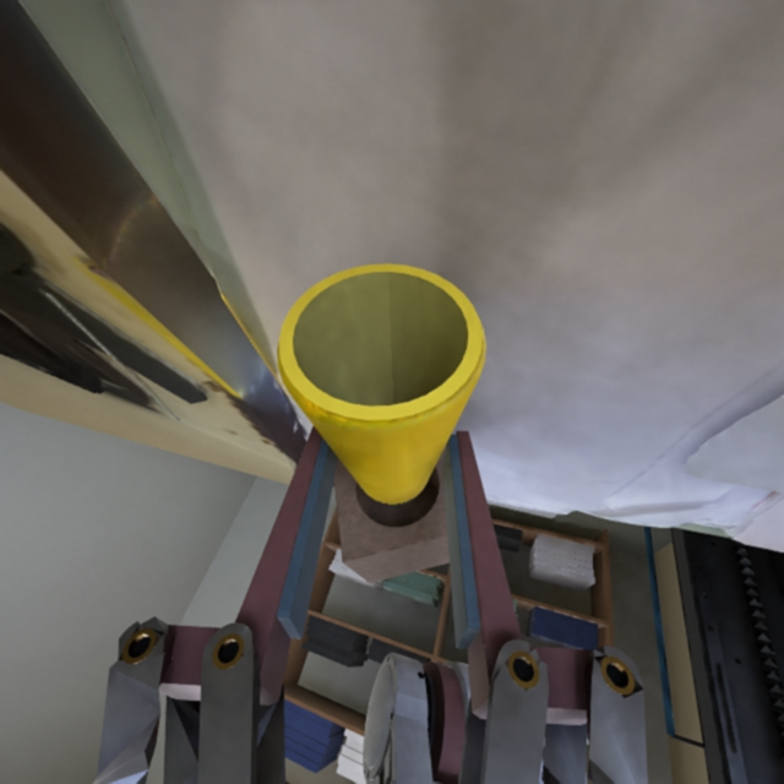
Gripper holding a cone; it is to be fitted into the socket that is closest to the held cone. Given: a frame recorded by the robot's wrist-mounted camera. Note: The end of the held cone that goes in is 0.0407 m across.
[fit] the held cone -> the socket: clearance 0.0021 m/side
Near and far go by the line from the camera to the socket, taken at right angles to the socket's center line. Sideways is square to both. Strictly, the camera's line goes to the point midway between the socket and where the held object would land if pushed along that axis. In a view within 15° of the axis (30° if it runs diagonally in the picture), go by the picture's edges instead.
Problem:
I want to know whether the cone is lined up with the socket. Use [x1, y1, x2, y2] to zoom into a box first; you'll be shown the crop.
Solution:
[200, 270, 530, 600]
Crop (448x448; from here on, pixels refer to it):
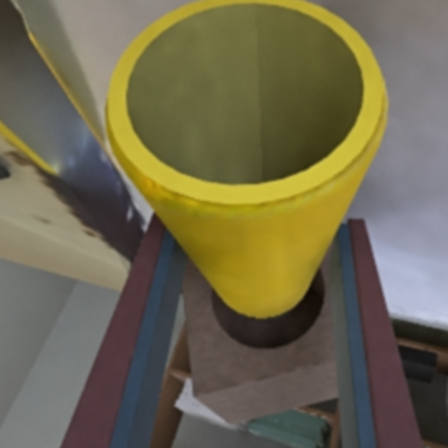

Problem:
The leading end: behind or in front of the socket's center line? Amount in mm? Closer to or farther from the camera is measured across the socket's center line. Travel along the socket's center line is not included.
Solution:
behind, 2.5 mm

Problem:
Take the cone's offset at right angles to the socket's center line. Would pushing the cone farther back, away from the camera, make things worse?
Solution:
Yes

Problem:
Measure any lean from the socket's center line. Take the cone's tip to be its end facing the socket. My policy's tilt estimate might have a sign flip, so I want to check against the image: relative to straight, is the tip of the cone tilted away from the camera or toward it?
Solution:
The tip is tilted away from the camera.

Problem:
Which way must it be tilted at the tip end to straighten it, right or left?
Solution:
right

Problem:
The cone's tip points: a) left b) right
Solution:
a
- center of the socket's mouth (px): (267, 289)
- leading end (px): (263, 278)
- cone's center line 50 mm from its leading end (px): (257, 224)
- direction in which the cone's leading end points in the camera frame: [0.04, 0.52, 0.85]
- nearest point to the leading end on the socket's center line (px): (265, 284)
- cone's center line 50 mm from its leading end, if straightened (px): (236, 211)
